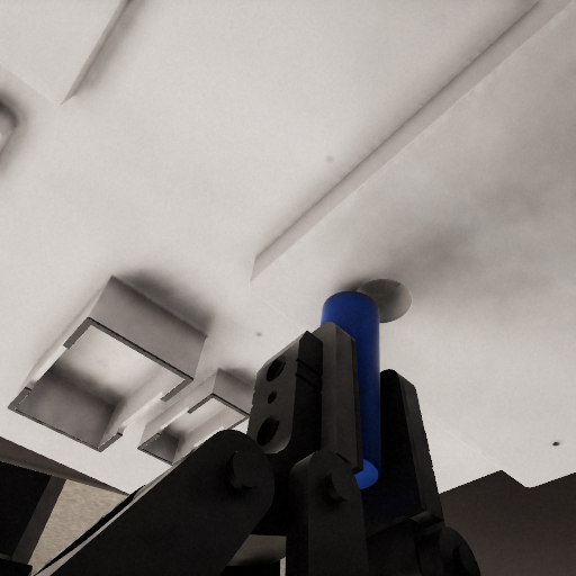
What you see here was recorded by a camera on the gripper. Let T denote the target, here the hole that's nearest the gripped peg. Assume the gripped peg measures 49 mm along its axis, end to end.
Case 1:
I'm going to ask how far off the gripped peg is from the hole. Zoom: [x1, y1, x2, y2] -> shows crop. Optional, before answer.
[230, 160, 460, 390]
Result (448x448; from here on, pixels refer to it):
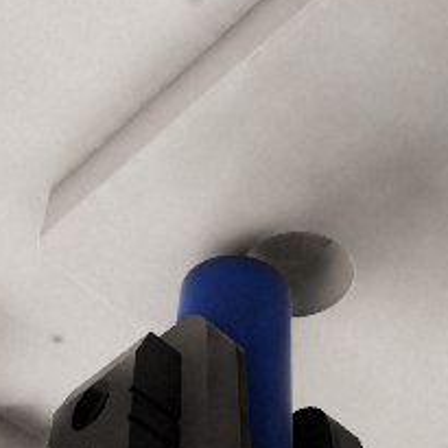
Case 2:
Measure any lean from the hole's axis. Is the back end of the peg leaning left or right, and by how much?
Left, 4°
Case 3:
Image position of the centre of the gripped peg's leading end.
(235, 294)
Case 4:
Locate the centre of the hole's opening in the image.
(295, 276)
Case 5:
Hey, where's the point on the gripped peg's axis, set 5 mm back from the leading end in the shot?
(233, 318)
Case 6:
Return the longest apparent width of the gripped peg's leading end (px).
111 px
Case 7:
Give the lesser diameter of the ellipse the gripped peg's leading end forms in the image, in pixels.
80 px
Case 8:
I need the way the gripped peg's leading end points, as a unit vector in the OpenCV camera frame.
[0.14, -0.65, 0.75]
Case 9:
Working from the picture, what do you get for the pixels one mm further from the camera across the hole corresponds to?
5.0
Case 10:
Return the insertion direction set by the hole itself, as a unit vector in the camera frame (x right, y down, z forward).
[0.08, -0.64, 0.77]
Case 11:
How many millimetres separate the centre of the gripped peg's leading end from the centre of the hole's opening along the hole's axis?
4.1 mm
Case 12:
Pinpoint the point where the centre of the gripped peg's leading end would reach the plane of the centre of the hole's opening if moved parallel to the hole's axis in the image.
(234, 275)
